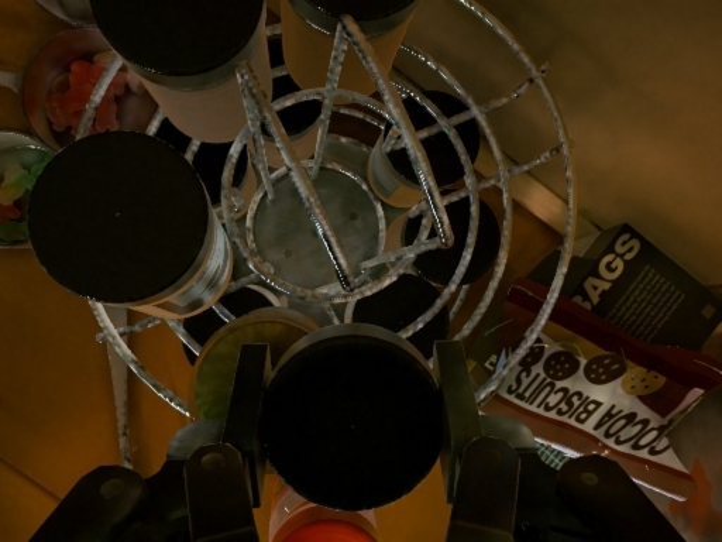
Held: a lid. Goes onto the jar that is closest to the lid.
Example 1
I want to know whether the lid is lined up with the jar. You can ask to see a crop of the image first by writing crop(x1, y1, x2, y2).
crop(60, 92, 510, 542)
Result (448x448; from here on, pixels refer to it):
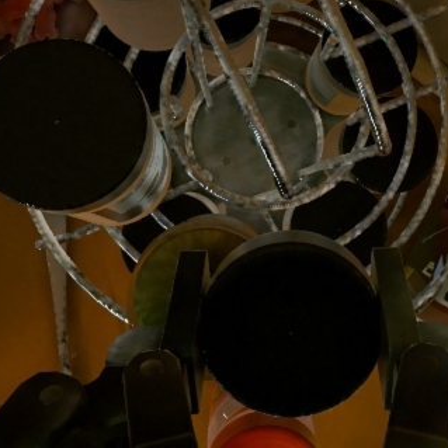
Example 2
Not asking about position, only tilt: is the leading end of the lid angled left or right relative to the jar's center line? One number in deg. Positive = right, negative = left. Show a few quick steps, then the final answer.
Leading end at (290, 314)
10 mm back along its center line: (291, 329)
If it were straight, that would be at (294, 321)
The difference has a component of 3.1 px left
At about 4.09 px/mm, that's 3.1 / 4.09 = 0.8 mm
Its tail end leans asin(0.8 / 10) = 5° that way, so its leading end points right
=> 5
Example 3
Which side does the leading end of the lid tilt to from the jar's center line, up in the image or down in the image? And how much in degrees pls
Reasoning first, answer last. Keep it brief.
Leading end at (290, 314)
10 mm back along its center line: (291, 329)
If it were straight, that would be at (294, 321)
The difference has a component of 7.9 px down in the image
At about 4.12 px/mm, that's 7.9 / 4.12 = 1.9 mm
Its tail end leans asin(1.9 / 10) = 11° that way, so its leading end points up in the image
=> up, 11 degrees
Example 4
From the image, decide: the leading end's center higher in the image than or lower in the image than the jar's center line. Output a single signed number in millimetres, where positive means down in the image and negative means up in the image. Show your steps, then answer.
Leading end at (290, 314), jar at (205, 297)
Gap along the axis ≈ 17.1 mm
Pushed straight on, it lands at (286, 303)
Its miss has a component of 7.8 px down in the image
Scale that way ≈ 3.57 px/mm
Offset = 7.8 / 3.57 = 2.2 mm
=> 2.2
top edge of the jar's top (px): (206, 229)
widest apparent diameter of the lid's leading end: 174 px
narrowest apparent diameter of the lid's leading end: 165 px
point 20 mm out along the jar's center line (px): (202, 308)
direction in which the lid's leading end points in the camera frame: [-0.01, -0.17, 0.99]
